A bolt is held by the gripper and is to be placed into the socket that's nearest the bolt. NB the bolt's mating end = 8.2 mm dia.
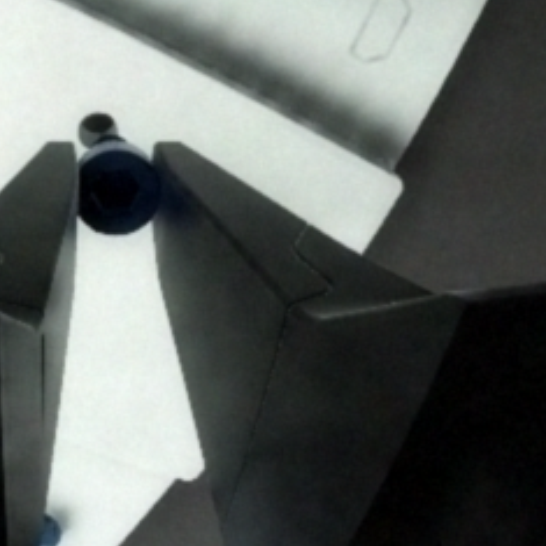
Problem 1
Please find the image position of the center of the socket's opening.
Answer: (98, 132)
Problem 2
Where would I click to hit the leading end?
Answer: (110, 156)
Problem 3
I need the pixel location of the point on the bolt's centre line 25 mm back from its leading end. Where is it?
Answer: (115, 188)
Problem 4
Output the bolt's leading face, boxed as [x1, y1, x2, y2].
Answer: [87, 134, 133, 178]
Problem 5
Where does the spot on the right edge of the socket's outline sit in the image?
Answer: (118, 130)
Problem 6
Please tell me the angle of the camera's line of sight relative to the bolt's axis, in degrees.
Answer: 11°
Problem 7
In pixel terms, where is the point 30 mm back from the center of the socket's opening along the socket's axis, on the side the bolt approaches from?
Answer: (100, 178)
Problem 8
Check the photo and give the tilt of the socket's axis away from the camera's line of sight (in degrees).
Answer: 17°
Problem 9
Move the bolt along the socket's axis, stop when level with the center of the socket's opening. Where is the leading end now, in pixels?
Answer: (106, 107)
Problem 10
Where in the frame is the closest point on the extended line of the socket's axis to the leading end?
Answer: (100, 186)
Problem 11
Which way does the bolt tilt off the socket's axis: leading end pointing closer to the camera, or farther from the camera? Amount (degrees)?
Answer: farther, 8°
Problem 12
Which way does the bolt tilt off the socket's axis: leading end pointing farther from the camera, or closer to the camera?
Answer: farther
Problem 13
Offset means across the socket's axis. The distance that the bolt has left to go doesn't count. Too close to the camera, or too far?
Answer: Too close.
